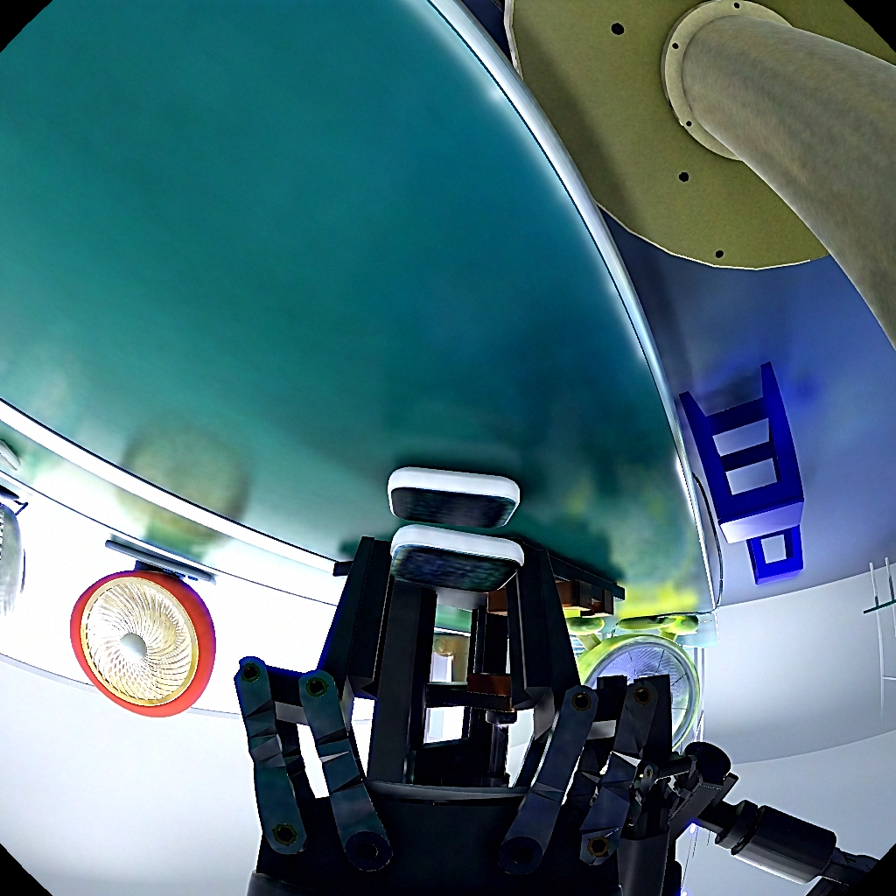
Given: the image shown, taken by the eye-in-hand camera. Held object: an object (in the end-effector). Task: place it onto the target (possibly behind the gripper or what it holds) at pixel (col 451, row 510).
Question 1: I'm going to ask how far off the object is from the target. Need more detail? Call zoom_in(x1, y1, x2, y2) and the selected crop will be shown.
zoom_in(360, 430, 610, 680)
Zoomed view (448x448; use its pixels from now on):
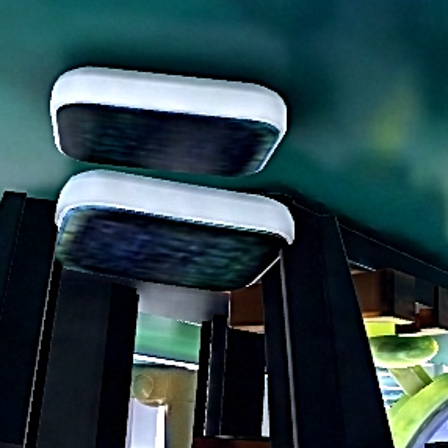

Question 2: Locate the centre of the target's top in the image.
(164, 145)

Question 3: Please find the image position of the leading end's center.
(167, 209)

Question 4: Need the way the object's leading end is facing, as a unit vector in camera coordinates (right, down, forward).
[0.06, -0.76, 0.64]

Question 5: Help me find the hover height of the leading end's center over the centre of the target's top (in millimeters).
12.1 mm

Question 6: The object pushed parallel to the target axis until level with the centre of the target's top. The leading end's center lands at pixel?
(172, 157)

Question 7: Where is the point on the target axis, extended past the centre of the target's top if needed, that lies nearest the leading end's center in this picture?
(159, 200)

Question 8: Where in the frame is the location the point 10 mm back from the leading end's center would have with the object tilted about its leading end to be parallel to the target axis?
(164, 255)

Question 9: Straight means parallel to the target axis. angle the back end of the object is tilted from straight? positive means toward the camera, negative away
+11°

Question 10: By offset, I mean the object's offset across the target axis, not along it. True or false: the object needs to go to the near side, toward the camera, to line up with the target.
True

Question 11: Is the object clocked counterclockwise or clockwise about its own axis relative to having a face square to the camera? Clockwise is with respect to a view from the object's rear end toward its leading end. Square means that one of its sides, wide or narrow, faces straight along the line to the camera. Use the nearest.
clockwise

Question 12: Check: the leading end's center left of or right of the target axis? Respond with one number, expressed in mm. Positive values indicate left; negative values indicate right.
-2.0

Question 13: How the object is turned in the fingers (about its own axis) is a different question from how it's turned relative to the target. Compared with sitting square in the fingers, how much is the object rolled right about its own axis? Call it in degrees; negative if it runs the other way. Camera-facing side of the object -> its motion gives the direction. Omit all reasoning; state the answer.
10

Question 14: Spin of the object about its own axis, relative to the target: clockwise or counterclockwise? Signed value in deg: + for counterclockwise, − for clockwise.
-9

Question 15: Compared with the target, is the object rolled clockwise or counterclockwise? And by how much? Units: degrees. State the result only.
clockwise, 9°
